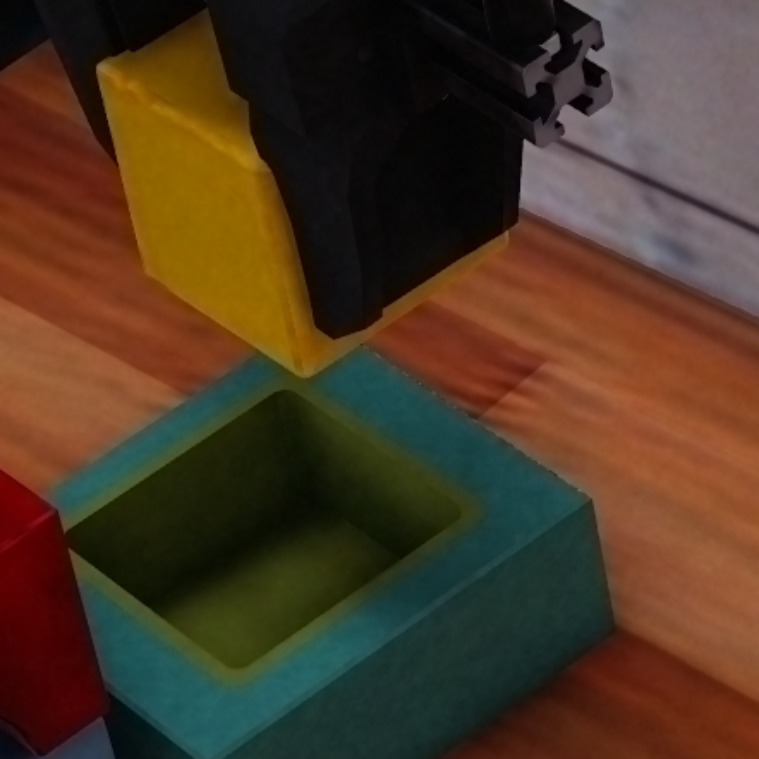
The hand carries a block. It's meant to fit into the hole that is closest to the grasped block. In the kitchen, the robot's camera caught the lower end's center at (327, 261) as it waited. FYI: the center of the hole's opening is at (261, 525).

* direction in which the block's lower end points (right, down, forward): [0.14, 0.74, 0.66]
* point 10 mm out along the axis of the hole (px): (245, 459)
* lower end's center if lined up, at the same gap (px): (204, 290)
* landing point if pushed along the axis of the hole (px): (378, 496)
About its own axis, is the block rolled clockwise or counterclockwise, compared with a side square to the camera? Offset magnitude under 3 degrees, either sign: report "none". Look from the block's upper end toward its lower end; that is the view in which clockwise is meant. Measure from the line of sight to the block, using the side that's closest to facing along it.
counterclockwise
